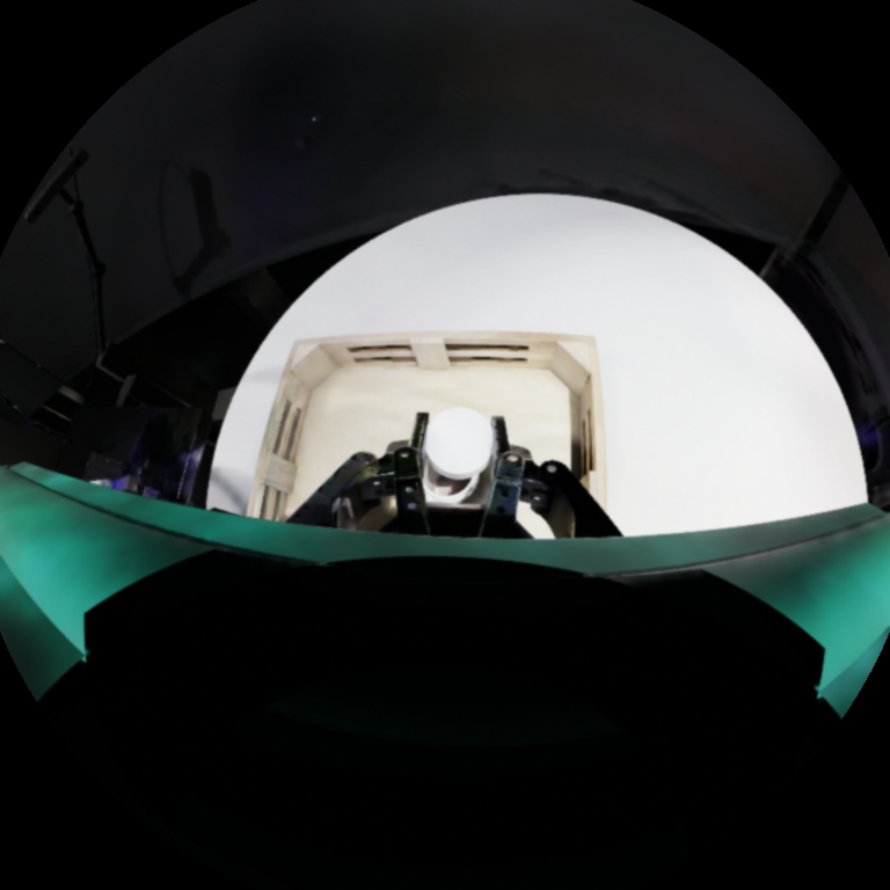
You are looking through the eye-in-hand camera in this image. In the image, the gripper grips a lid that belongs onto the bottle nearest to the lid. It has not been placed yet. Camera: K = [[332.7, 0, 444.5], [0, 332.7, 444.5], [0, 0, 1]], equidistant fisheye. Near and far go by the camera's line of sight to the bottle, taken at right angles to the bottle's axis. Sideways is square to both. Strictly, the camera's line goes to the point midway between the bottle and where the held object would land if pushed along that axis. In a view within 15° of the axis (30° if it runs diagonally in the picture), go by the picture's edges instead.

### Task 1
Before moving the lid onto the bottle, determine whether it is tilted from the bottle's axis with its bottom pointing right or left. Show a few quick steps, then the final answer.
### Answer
Bottom at x=459, y=445
10 mm back along its center line: x=459, y=440
If it were straight, that would be at x=456, y=440
The difference has a component of 2.3 px right
At about 1.8 px/mm, that's 2.3 / 1.8 = 1.3 mm
Its top leans asin(1.3 / 10) = 7° that way, so its bottom points left
Final answer: left
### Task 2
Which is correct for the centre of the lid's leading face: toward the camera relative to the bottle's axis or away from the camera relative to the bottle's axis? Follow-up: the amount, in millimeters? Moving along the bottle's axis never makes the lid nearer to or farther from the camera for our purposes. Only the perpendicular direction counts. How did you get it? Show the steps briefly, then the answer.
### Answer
Bottom at x=459, y=445, bottle at x=446, y=469
Gap along the axis ≈ 5.2 mm
Pushed straight on, it lands at x=460, y=448
Its miss has a component of 12.9 px away from the camera
Scale that way ≈ 1.6 px/mm
Offset = 12.9 / 1.6 = 8.1 mm
Final answer: away, 8.1 mm
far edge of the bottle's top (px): x=434, y=444
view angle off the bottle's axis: 17 deg
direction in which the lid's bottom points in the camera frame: [0.02, 0.32, 0.95]
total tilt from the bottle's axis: 8 deg
